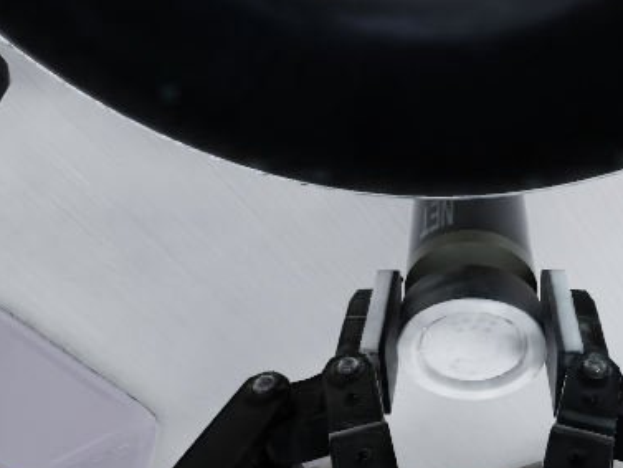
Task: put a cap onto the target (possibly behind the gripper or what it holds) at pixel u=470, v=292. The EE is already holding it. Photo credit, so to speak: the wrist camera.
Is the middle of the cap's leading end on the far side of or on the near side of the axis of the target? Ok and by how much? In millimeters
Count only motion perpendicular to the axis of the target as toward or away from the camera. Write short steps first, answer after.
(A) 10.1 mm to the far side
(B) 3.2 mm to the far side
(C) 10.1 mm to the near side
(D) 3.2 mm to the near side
Leading end at [470, 316], target at [470, 292]
Gap along the axis ≈ 12.2 mm
Pushed straight on, it lands at [470, 284]
Its miss has a component of 7.8 px to the near side
Scale that way ≈ 2.41 px/mm
Offset = 7.8 / 2.41 = 3.2 mm
Answer: D

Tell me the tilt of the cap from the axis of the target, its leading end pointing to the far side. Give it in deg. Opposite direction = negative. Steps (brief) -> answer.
If it were straight, the cap would be seen about 47° from end-on
It's seen about 49° from end-on
Its tail end leans 49 - 47 = 2° to the far side, so its leading end points to the near side
Answer: -2

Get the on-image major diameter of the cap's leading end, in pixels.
142 px

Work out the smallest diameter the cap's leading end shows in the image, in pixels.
97 px

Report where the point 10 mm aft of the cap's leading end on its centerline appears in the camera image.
[471, 345]

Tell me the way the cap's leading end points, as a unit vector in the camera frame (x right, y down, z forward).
[0.01, -0.54, 0.84]

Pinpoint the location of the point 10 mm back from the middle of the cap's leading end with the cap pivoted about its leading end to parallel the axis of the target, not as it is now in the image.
[471, 344]

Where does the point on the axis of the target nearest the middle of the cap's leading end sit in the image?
[470, 324]
